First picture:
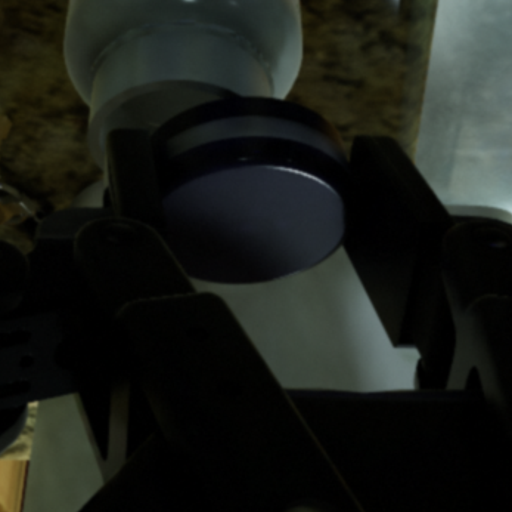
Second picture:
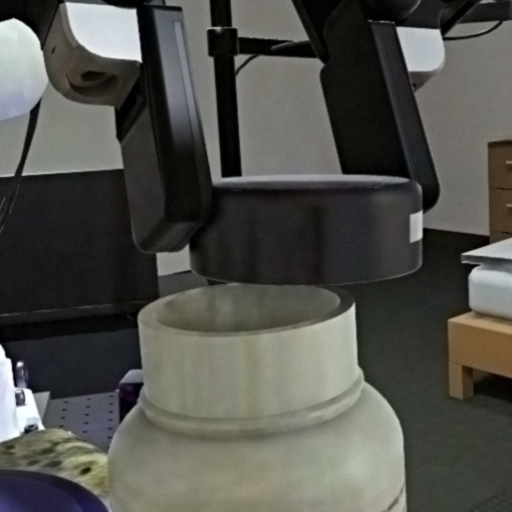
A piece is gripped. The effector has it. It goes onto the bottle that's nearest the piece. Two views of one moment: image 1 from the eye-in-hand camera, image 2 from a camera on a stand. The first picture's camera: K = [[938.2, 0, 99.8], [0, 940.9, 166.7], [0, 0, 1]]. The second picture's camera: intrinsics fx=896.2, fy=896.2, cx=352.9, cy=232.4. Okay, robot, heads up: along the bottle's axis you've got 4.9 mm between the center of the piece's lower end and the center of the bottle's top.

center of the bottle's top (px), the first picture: (178, 143)
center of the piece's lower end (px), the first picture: (239, 167)
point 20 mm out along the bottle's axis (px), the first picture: (175, 228)
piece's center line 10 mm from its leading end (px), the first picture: (244, 208)
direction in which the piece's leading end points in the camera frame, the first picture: [0.01, -0.77, 0.64]
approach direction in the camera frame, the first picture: [0.08, -0.78, 0.62]
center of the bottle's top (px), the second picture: (247, 305)
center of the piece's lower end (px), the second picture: (306, 265)
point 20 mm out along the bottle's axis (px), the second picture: (238, 186)
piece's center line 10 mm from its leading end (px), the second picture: (305, 208)
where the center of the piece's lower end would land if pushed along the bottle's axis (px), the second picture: (308, 293)
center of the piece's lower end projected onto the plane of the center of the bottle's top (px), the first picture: (239, 147)
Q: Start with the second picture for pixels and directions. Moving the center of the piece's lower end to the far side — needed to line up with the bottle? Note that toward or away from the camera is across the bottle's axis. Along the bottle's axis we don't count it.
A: no
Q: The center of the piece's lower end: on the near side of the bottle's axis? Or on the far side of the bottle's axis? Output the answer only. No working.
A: far side
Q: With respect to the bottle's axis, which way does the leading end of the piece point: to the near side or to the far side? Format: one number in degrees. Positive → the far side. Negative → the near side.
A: -3
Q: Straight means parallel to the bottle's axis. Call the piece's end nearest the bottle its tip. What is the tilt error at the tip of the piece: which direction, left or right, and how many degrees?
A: Left, 3°
